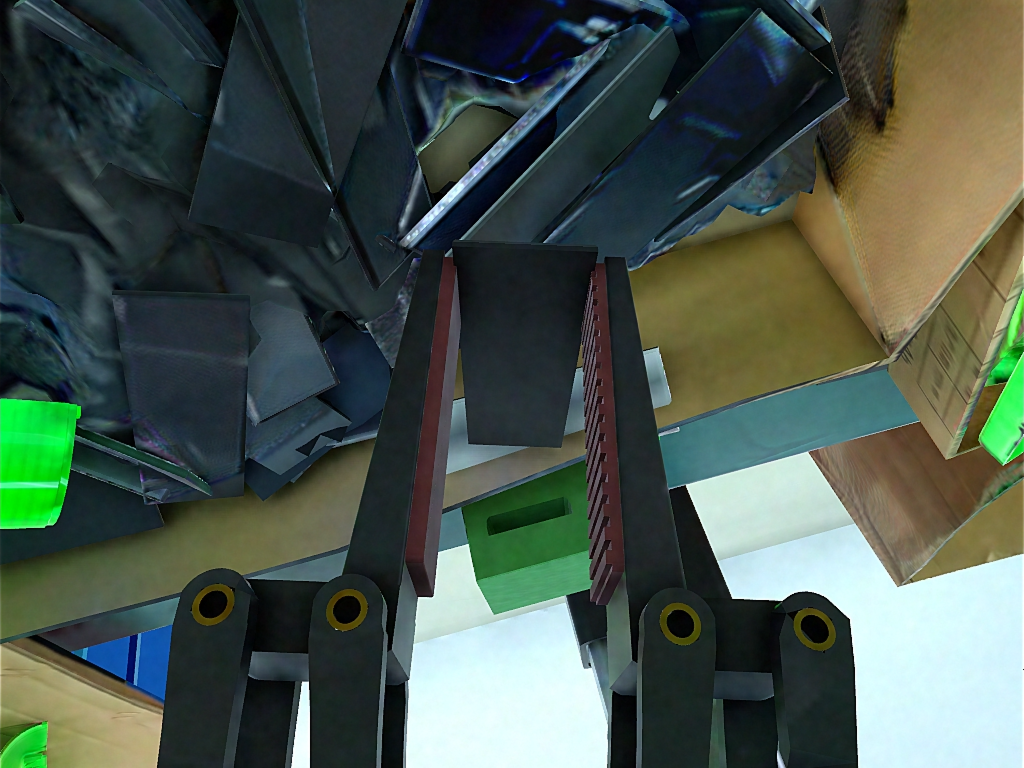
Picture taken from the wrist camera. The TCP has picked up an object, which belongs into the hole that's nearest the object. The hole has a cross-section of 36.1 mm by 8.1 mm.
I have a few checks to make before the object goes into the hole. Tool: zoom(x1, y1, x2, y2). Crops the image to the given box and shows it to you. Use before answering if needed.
zoom(330, 240, 740, 650)
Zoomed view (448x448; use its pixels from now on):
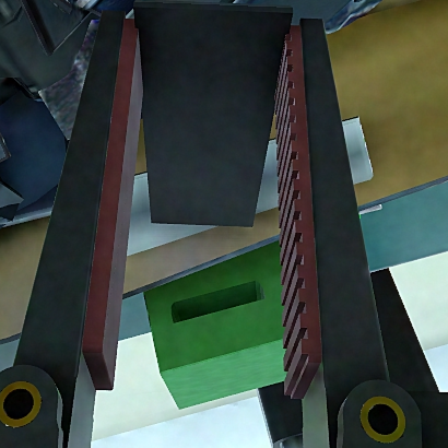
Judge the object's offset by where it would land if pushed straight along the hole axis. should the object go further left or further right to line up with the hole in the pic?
further left
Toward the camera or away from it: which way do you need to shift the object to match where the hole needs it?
Toward
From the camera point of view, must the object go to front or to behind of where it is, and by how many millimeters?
To front, 2 mm
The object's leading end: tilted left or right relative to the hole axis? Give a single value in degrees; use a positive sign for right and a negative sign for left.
-6.9
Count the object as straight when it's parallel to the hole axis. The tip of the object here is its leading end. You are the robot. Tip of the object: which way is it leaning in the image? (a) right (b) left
b
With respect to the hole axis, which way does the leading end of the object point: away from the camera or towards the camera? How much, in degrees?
2.1 deg away
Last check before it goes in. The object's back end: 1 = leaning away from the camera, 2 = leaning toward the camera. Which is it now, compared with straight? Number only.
2
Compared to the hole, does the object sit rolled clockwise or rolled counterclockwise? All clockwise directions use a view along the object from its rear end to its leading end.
clockwise
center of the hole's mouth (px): (217, 301)
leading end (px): (202, 220)
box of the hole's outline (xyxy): [171, 281, 265, 323]
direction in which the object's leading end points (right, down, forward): [-0.02, 0.53, 0.85]
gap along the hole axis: 62 mm
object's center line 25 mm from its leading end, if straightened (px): (192, 179)
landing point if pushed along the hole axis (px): (218, 296)
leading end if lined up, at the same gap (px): (200, 226)
